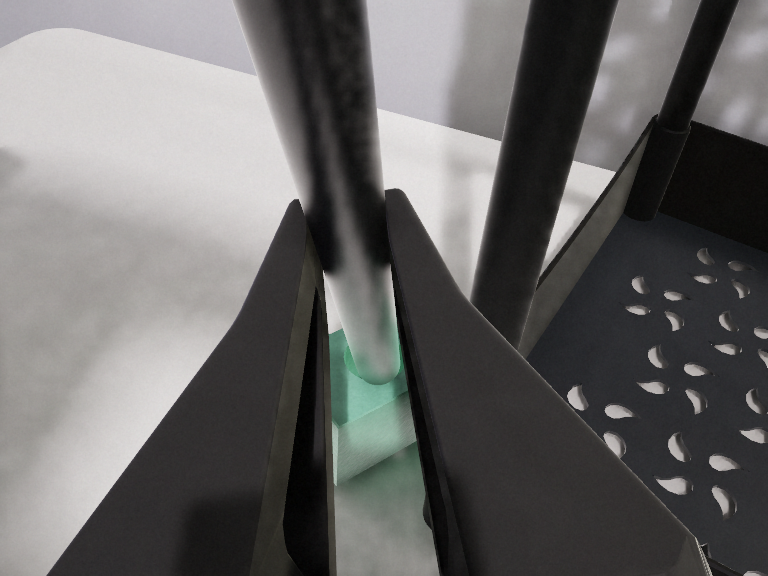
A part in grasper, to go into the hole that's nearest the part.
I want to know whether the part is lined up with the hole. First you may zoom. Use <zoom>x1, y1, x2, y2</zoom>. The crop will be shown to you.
<zoom>270, 250, 500, 480</zoom>
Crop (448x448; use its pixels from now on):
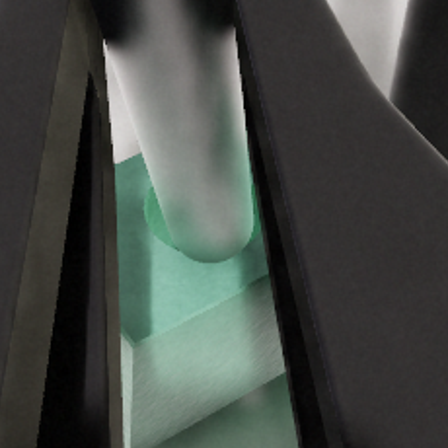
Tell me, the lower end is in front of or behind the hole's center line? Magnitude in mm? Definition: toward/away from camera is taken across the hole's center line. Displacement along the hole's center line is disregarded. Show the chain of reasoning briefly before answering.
Lower end at (211, 222), hole at (204, 208)
Gap along the axis ≈ 3.6 mm
Pushed straight in, it lands at (209, 238)
Its miss has a component of 28.6 px toward the viewer
Scale that way ≈ 5.08 px/mm
Offset = 28.6 / 5.08 = 5.6 mm
=> In front, 5.6 mm
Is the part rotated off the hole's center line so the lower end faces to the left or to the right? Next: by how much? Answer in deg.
Right, 4°
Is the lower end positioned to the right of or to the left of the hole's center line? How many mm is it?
Right, 1.1 mm
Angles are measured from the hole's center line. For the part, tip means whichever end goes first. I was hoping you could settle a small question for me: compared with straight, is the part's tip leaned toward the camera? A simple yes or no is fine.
No
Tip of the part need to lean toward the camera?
Yes
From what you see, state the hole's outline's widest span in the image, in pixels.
121 px
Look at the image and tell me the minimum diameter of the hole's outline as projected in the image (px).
91 px
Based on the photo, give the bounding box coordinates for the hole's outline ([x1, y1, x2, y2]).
[144, 165, 264, 255]
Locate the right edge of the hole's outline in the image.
(265, 214)
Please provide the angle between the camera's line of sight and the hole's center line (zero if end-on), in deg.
41°
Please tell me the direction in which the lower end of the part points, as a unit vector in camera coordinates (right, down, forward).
[0.04, 0.35, 0.94]
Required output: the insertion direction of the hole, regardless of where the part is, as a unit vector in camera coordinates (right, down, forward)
[-0.06, 0.73, 0.68]
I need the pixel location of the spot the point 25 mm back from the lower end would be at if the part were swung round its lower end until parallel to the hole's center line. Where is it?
(221, 100)
